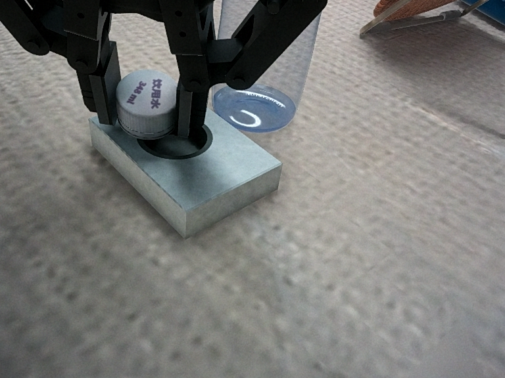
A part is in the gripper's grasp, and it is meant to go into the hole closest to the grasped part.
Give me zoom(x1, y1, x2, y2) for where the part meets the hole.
zoom(50, 20, 230, 200)
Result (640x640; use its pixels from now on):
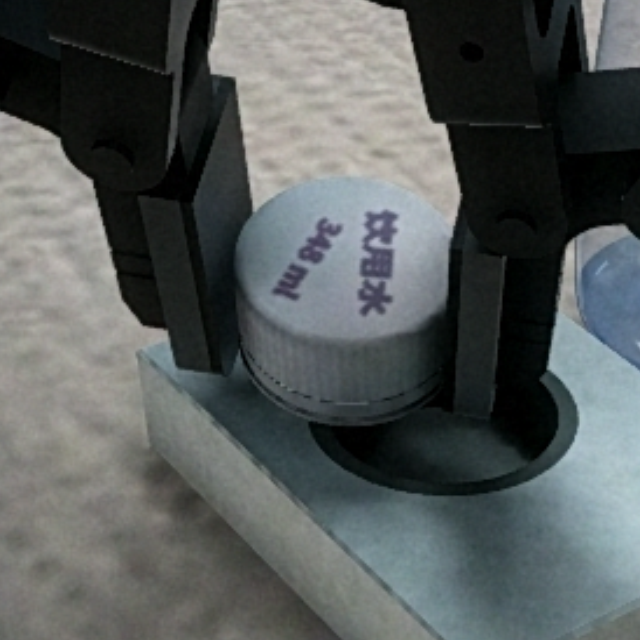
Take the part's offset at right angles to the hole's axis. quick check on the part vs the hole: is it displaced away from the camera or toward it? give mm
away from the camera, 7.2 mm
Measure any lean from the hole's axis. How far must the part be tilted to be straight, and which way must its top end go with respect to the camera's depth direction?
19 degrees, top end away from the camera
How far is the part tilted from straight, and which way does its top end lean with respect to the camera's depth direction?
19 degrees, top end toward the camera
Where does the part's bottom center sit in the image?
[351, 338]
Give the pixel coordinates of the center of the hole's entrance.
[444, 412]
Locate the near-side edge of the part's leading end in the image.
[351, 427]
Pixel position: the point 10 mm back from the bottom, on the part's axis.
[348, 293]
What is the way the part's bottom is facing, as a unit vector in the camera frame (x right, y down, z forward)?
[-0.15, 0.48, 0.86]
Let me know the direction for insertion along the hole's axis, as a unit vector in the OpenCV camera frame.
[-0.12, 0.74, 0.66]
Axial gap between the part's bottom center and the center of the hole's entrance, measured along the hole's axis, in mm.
7.8 mm
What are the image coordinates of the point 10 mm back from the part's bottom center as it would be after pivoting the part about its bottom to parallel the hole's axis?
[349, 277]
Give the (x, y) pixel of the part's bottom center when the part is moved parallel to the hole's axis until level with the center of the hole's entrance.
[353, 382]
